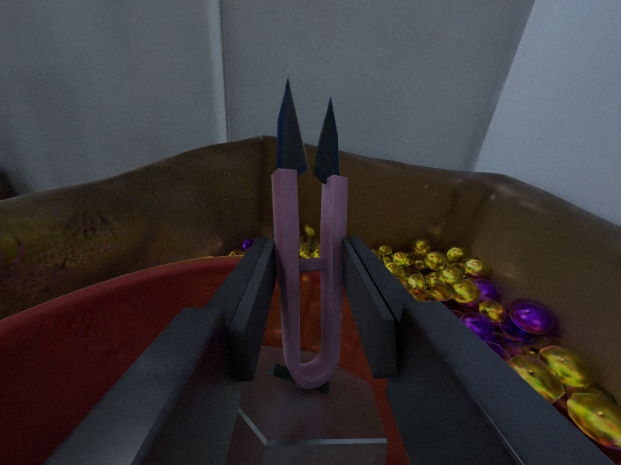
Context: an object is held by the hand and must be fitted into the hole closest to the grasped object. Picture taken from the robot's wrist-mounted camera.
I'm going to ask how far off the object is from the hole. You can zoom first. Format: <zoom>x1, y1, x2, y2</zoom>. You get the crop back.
<zoom>130, 125, 470, 465</zoom>
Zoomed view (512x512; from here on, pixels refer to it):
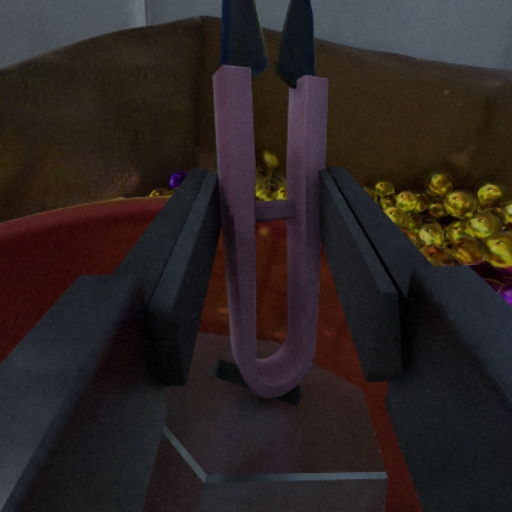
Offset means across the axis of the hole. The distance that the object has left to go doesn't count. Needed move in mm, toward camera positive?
-2.7 mm
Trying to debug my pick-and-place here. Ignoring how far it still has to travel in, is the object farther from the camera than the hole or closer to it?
Closer
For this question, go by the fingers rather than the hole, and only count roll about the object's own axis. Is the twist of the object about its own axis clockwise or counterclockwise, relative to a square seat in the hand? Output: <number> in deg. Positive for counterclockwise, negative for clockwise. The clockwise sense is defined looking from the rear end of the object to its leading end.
22
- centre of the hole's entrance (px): [255, 380]
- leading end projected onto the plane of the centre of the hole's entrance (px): [272, 390]
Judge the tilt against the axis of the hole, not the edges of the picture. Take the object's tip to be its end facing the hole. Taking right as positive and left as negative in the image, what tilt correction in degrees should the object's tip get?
-12°
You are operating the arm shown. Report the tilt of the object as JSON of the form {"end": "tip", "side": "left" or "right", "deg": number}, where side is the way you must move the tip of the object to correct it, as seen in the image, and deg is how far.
{"end": "tip", "side": "left", "deg": 12}
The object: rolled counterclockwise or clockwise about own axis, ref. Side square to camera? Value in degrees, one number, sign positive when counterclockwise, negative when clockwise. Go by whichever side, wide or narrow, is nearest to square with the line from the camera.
24
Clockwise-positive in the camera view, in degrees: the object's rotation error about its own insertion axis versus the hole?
-36°
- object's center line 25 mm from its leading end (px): [273, 283]
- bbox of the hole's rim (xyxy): [205, 358, 302, 407]
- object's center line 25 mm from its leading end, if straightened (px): [294, 278]
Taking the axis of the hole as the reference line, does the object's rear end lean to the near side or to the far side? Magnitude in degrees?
near side, 16 deg
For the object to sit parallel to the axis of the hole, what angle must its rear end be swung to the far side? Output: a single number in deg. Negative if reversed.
16
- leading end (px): [273, 382]
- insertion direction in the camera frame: [-0.22, 0.94, -0.24]
